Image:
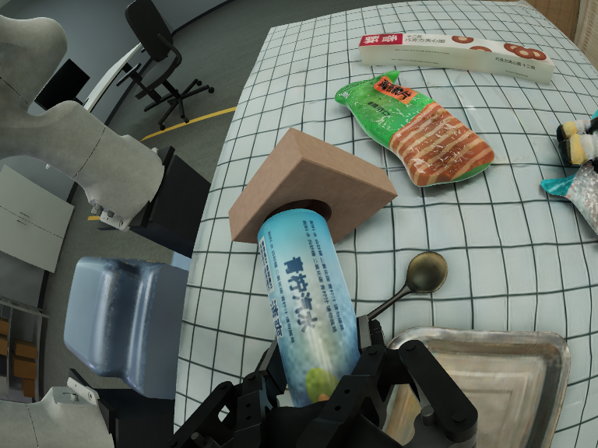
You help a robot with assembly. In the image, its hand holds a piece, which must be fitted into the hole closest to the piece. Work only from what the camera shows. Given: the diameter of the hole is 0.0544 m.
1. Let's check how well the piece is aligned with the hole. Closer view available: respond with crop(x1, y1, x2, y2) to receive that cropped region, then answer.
crop(140, 130, 410, 400)
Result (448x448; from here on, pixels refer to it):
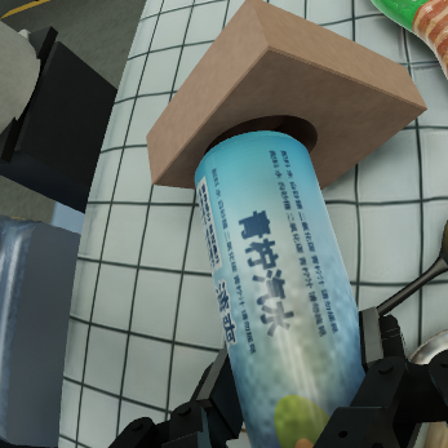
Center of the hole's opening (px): (261, 151)
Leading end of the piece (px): (249, 160)
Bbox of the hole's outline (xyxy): [203, 115, 317, 181]
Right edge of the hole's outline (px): (317, 135)
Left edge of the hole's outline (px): (204, 167)
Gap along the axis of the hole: 2.7 mm
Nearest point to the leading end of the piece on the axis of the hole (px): (262, 156)
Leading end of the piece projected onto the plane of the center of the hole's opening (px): (248, 155)
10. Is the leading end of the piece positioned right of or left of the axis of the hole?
Left
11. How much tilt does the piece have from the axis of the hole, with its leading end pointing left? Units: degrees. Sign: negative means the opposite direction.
-1
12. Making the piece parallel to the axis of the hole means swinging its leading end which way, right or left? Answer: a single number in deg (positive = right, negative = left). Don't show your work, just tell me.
-1
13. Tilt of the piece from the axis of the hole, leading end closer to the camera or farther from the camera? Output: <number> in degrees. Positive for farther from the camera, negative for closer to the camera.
0
